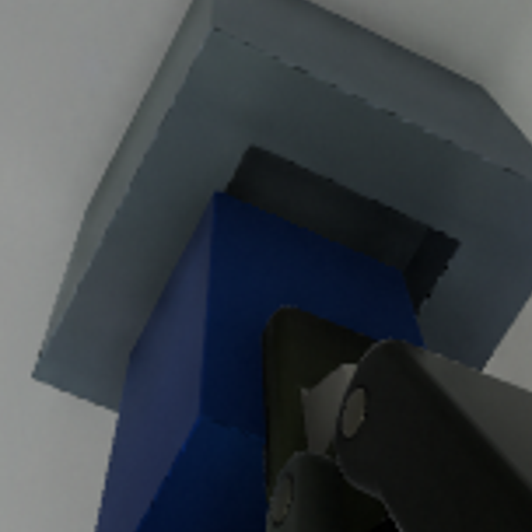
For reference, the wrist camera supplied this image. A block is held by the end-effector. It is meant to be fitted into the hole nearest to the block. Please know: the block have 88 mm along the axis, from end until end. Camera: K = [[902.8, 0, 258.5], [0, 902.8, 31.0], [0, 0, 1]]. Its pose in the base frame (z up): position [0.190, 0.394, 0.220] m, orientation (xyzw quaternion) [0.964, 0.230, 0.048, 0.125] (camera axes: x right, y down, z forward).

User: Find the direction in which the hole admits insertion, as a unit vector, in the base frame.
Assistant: [0.00, 0.00, -1.00]

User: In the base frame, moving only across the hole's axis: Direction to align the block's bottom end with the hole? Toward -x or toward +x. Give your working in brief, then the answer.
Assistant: Move to the right ≈ 8.7 mm, along [0.84, 0.55, 0.00]
Move further from the camera ≈ -4.0 mm, along [0.55, -0.84, 0.00]
x: 8.7 × 0.84 + -4.0 × 0.55 = 5.1 mm
Answer: +x

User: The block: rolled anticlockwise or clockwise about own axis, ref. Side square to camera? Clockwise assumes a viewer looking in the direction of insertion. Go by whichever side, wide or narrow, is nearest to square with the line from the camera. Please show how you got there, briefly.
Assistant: Across its leading end, its midline runs from [170, 274] to [354, 351]
Square to the camera, that would run from [161, 318] to [366, 309]
So it's rolled about 28° clockwise
Answer: Clockwise

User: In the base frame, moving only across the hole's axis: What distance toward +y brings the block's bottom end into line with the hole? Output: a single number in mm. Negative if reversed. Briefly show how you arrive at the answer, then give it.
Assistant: Move to the right ≈ 8.7 mm, along [0.84, 0.55, 0.00]
Move further from the camera ≈ -4.0 mm, along [0.55, -0.84, 0.00]
y: 8.7 × 0.55 + -4.0 × -0.84 = 8.1 mm
Answer: 8.1

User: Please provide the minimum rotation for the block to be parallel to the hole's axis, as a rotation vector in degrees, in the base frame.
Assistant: [-1, 1, 0]

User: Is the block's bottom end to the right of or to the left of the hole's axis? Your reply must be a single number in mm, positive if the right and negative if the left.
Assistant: -8.7

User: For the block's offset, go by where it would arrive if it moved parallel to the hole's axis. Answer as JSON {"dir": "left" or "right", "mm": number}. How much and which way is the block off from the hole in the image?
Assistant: {"dir": "left", "mm": 8.7}

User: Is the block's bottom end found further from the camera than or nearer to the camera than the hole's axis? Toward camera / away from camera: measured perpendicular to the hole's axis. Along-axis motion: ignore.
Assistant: Further

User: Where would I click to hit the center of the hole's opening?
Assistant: [302, 291]

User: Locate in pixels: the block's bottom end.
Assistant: [264, 313]

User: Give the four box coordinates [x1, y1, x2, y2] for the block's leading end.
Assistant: [128, 188, 402, 429]

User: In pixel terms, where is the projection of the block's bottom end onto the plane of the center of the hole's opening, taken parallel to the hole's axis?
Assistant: [264, 311]
